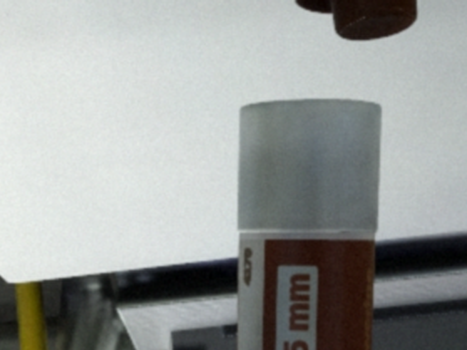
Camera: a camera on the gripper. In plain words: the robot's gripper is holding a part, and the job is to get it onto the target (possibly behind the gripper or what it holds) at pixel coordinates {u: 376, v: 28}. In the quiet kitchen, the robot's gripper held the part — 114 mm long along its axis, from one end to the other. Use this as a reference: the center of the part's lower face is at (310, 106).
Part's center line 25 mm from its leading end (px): (304, 302)
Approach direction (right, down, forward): [-0.10, -0.99, 0.05]
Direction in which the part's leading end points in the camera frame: [0.00, -0.99, -0.12]
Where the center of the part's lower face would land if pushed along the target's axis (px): (303, 49)

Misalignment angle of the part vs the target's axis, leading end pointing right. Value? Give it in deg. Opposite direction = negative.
8

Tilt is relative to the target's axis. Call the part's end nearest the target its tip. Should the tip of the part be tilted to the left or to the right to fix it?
The tip should be tilted to the left.

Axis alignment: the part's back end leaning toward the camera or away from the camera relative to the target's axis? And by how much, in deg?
Away, 8 degrees

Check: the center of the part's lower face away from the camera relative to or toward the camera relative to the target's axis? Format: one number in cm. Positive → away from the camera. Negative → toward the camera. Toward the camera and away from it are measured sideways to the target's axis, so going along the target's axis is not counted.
0.3

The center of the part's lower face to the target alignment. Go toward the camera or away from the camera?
Toward
